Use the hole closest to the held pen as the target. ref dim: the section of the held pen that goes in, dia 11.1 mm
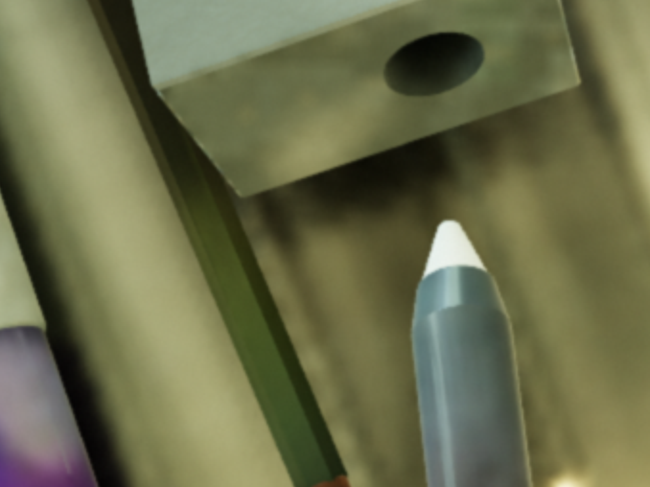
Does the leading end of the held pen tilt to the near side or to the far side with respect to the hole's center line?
far side

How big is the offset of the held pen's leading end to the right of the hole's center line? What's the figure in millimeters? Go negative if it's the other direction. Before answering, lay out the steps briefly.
Leading end at x=449, y=225, hole at x=434, y=65
Gap along the axis ≈ 19.7 mm
Pushed straight in, it lands at x=408, y=75
Its miss has a component of 27.4 px left
Scale that way ≈ 8.58 px/mm
Offset = 27.4 / 8.58 = 3.2 mm
=> -3.2

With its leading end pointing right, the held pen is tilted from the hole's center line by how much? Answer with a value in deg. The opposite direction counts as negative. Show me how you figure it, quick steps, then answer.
Leading end at x=449, y=225
20 mm back along its center line: x=467, y=380
If it were straight, that would be at x=492, y=386
The difference has a component of 22.0 px left
At about 9.05 px/mm, that's 22.0 / 9.05 = 2.4 mm
Its back end leans asin(2.4 / 20) = 7° that way, so its leading end points right
=> 7

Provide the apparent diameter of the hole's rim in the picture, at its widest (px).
104 px

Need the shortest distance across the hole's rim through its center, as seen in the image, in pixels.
59 px

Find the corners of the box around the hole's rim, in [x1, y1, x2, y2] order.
[383, 32, 484, 96]

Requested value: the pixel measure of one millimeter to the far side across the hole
4.9

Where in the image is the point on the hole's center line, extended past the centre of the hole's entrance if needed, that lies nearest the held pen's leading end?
x=475, y=216
